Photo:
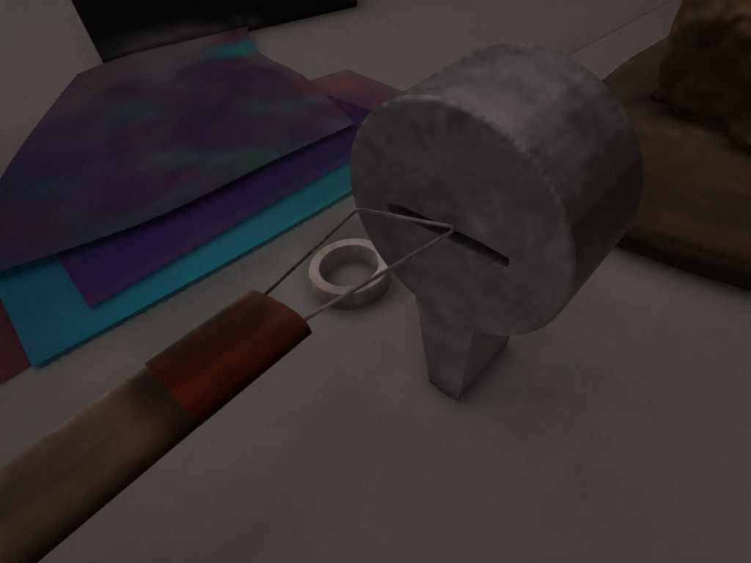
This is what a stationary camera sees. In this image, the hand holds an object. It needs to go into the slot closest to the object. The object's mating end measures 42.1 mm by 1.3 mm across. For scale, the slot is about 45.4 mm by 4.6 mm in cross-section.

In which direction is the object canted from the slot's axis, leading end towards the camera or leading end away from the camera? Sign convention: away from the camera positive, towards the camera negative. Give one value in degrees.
+0.6
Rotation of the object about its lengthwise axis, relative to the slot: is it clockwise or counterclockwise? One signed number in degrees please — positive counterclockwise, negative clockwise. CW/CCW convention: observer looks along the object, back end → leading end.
+14.3
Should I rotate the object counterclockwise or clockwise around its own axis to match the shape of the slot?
Clockwise
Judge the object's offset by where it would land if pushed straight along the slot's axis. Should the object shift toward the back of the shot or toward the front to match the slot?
Toward the front
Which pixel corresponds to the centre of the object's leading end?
(403, 216)
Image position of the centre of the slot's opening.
(443, 231)
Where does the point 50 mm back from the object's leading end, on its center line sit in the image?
(279, 313)
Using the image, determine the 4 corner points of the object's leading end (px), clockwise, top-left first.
(359, 206), (457, 225), (457, 228), (360, 208)
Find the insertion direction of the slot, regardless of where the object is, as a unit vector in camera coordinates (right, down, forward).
[0.68, -0.57, 0.46]
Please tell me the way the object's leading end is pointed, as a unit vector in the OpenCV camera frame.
[0.67, -0.57, 0.47]
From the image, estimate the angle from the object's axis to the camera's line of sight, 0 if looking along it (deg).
54.0°
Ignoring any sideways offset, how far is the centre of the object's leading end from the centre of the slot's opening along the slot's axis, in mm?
3.8 mm
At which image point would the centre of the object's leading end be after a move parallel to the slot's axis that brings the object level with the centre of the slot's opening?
(411, 210)
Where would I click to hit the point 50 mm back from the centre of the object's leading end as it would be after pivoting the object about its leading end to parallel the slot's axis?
(277, 312)
